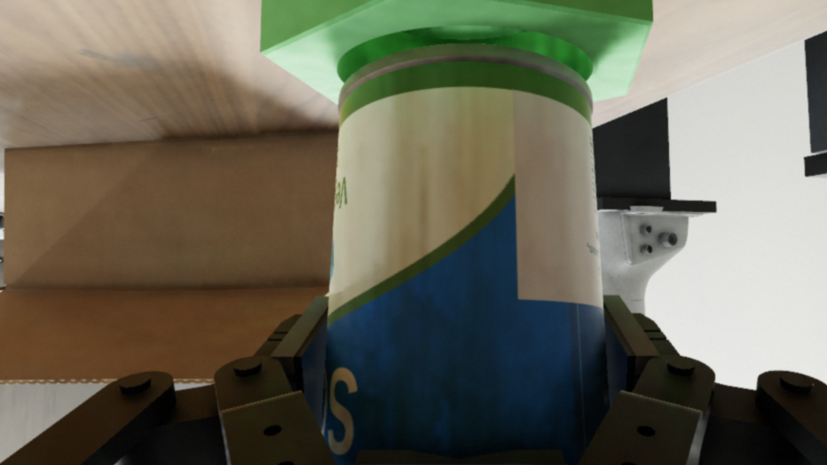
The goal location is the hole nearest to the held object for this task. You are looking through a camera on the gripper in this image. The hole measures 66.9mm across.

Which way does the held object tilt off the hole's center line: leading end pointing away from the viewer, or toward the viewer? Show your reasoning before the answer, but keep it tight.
If it were straight, the held object would be seen about 75° from end-on
It's seen about 65° from end-on
Its tail end leans 75 - 65 = 10° toward the viewer, so its leading end points away from the viewer
Answer: away

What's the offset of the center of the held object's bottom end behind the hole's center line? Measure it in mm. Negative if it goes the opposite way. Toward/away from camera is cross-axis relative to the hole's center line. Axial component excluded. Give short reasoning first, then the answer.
Leading end at [465, 110], hole at [464, 77]
Gap along the axis ≈ 9.0 mm
Pushed straight in, it lands at [465, 77]
Its miss has a component of 0.1 px toward the viewer
Scale that way ≈ 1.22 px/mm
Offset = 0.1 / 1.22 = 0.1 mm
Answer: -0.1
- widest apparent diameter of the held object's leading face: 253 px
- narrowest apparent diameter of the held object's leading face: 112 px
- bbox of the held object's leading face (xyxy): [339, 42, 592, 154]
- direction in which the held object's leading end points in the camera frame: [0.00, -0.97, 0.25]
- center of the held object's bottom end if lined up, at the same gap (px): [464, 110]
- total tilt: 10 degrees
